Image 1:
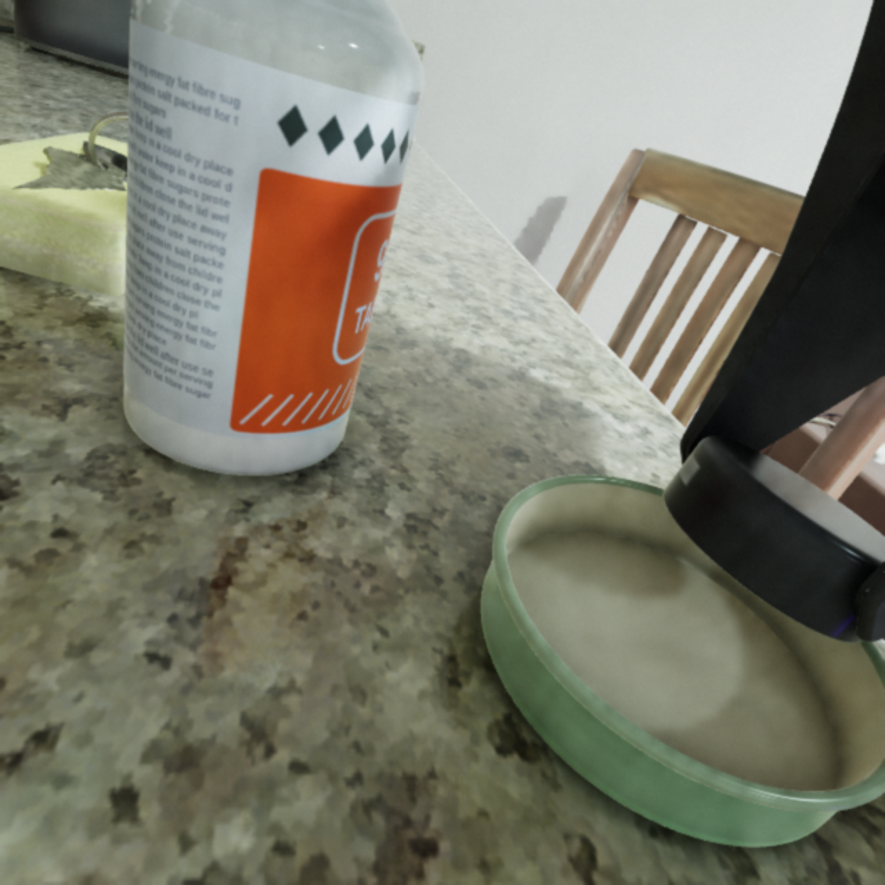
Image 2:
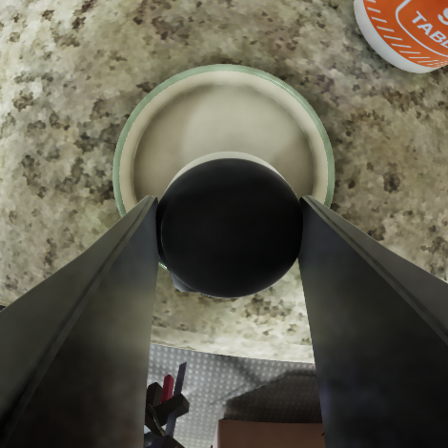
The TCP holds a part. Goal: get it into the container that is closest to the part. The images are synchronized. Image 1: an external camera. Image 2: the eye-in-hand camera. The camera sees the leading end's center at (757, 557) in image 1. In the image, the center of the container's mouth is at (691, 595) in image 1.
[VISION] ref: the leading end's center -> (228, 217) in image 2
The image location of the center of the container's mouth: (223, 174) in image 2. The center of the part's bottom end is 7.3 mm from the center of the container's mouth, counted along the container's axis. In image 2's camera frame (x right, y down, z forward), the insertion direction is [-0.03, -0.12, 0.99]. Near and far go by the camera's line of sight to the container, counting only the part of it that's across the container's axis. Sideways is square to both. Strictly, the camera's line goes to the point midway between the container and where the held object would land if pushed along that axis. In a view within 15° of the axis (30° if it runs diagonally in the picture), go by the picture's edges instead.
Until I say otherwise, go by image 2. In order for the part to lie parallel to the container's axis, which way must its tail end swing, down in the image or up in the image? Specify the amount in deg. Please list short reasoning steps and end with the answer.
Leading end at (228, 217)
10 mm back along its center line: (229, 230)
If it were straight, that would be at (228, 222)
The difference has a component of 8.5 px down in the image
At about 3.66 px/mm, that's 8.5 / 3.66 = 2.3 mm
Its tail end leans asin(2.3 / 10) = 13° that way, so its leading end points up in the image
Final answer: Up, 13°
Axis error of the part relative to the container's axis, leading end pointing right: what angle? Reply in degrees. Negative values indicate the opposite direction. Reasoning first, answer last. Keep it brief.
Leading end at (228, 217)
10 mm back along its center line: (229, 230)
If it were straight, that would be at (228, 222)
The difference has a component of 0.6 px right
At about 3.71 px/mm, that's 0.6 / 3.71 = 0.2 mm
Its tail end leans asin(0.2 / 10) = 1° that way, so its leading end points left
Final answer: -1
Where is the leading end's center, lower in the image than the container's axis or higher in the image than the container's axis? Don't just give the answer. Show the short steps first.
Leading end at (228, 217), container at (223, 174)
Gap along the axis ≈ 7.3 mm
Pushed straight in, it lands at (227, 215)
Its miss has a component of 40.3 px down in the image
Scale that way ≈ 3.13 px/mm
Offset = 40.3 / 3.13 = 12.9 mm
Final answer: Lower
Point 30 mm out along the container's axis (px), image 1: (780, 459)
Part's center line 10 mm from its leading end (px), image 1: (793, 516)
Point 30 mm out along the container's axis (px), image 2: (223, 174)
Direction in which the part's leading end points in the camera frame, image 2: [-0.04, -0.35, 0.93]
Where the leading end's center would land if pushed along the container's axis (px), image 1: (737, 586)
